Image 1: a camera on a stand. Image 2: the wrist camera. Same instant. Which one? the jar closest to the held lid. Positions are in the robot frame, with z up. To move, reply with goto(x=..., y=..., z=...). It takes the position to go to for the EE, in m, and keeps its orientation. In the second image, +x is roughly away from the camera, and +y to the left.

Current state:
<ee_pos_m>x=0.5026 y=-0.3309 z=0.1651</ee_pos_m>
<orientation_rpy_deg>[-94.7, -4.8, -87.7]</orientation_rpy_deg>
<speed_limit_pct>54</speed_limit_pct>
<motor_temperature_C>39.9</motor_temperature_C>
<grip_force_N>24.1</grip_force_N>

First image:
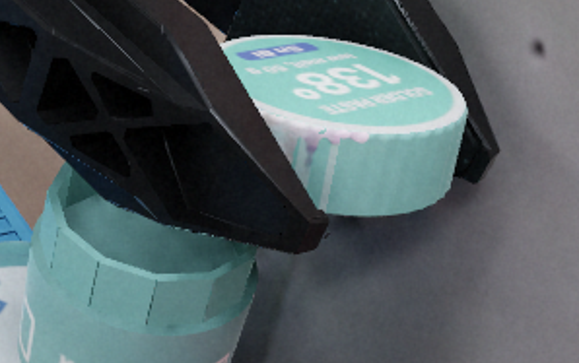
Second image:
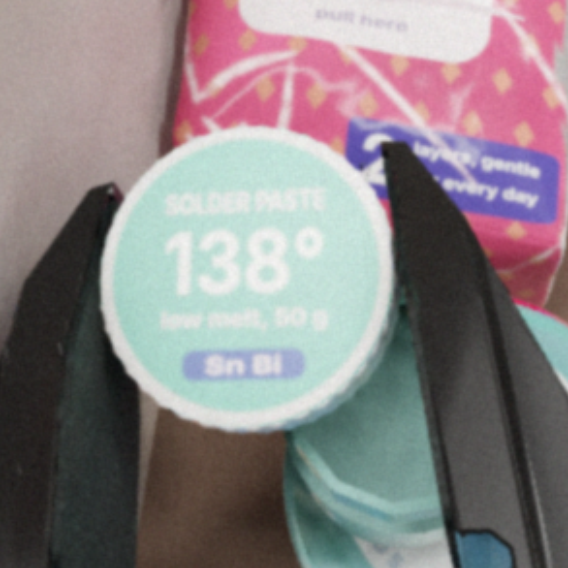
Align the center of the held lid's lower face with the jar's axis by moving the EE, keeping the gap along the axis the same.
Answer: goto(x=0.4905, y=-0.3487, z=0.1651)
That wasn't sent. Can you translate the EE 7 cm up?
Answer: goto(x=0.5026, y=-0.3309, z=0.2351)
